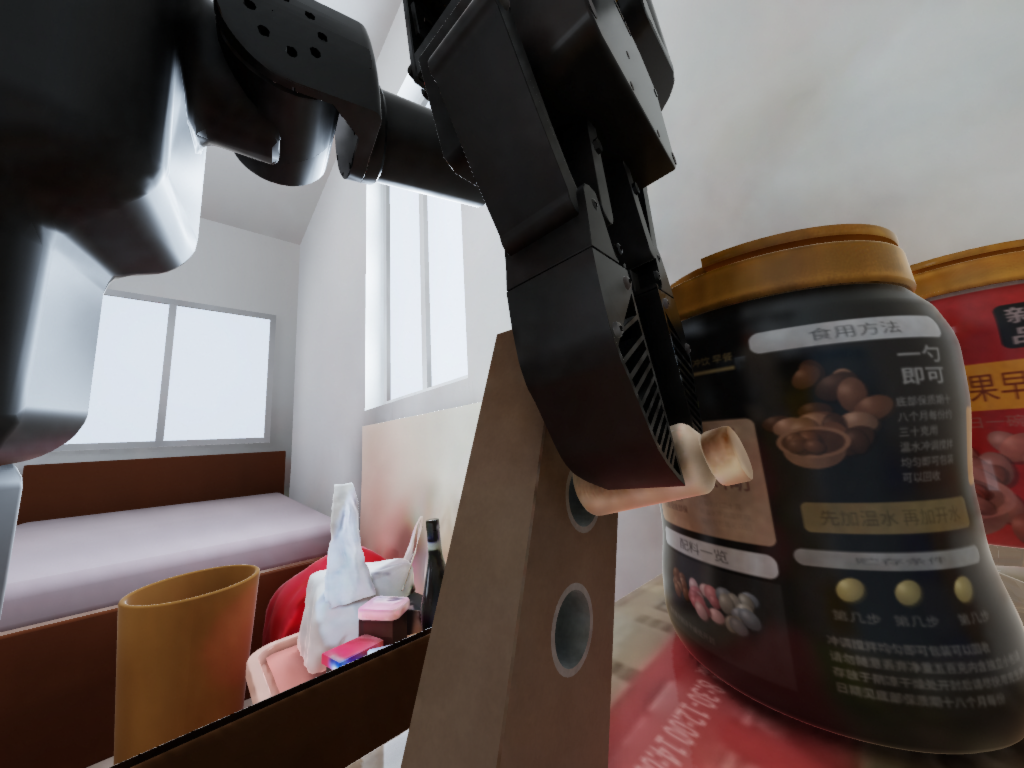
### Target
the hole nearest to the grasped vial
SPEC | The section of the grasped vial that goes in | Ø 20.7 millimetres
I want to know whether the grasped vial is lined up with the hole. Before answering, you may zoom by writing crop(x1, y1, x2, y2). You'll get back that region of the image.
crop(490, 330, 810, 650)
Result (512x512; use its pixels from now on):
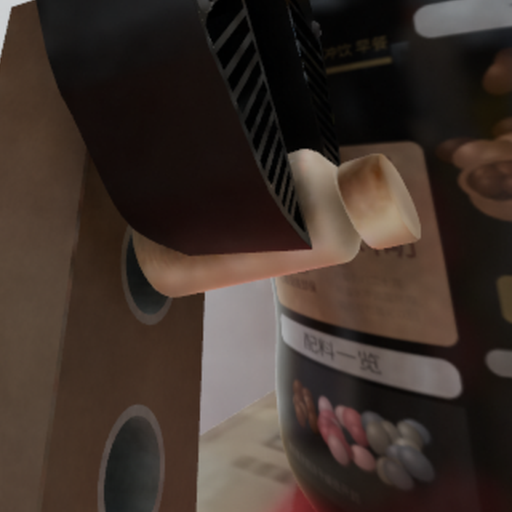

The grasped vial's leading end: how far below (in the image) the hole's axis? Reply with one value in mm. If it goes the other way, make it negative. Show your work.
Leading end at [157, 249], hole at [150, 264]
Gap along the axis ≈ 5.6 mm
Pushed straight in, it lands at [135, 248]
Its miss has a component of 15.5 px toward the top of the picture
Scale that way ≈ 4.56 px/mm
Offset = 15.5 / 4.56 = 3.4 mm
Final answer: -3.4

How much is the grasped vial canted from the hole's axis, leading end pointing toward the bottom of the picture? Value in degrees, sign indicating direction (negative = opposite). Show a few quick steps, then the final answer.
Leading end at [157, 249]
30 mm back along its center line: [291, 214]
If it were straight, that would be at [303, 254]
The difference has a component of 40.3 px toward the top of the picture
At about 5.59 px/mm, that's 40.3 / 5.59 = 7.2 mm
Its back end leans asin(7.2 / 30) = 14° that way, so its leading end points toward the bottom of the picture
Final answer: 14

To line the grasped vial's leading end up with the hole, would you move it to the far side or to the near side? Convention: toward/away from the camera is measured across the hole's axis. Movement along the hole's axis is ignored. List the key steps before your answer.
Leading end at [157, 249], hole at [150, 264]
Gap along the axis ≈ 5.6 mm
Pushed straight in, it lands at [135, 248]
Its miss has a component of 15.7 px to the near side
Scale that way ≈ 2.24 px/mm
Offset = 15.7 / 2.24 = 7.0 mm
Final answer: Far side

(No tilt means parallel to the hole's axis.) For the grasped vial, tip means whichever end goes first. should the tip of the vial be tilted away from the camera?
no

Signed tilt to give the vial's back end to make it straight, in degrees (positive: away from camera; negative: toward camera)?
+4°
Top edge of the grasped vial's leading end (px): [147, 203]
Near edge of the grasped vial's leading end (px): [130, 248]
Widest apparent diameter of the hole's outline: 98 px
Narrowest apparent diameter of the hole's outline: 47 px
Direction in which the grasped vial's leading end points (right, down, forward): [-0.70, 0.39, 0.59]
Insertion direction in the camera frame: [-0.76, 0.15, 0.64]
